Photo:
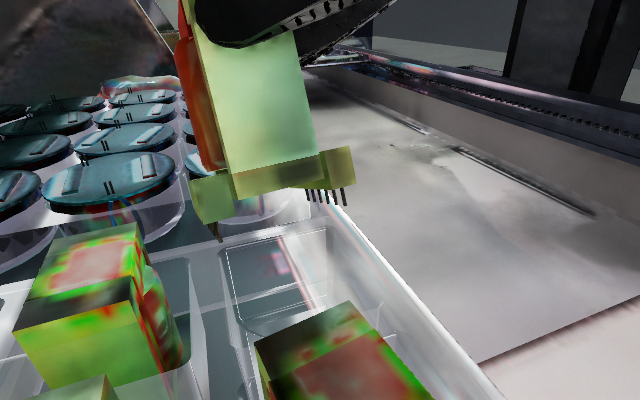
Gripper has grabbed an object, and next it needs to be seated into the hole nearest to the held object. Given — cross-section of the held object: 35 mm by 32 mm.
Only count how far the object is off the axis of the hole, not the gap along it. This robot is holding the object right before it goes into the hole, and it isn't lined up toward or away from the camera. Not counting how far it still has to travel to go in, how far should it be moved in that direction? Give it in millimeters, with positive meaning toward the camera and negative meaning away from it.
-1 mm

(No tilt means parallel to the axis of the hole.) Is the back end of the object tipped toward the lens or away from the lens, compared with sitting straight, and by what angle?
Away from the lens, 23°

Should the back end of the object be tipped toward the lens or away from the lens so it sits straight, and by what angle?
Toward the lens, 23°

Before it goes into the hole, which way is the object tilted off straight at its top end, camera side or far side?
Far side

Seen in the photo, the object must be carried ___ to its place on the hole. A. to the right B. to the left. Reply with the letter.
A

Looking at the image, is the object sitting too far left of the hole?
Yes

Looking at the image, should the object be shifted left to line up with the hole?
No

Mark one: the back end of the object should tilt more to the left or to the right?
right

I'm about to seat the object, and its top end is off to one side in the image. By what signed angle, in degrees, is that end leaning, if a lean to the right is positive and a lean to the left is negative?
-7°

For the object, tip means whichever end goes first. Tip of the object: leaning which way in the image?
Right
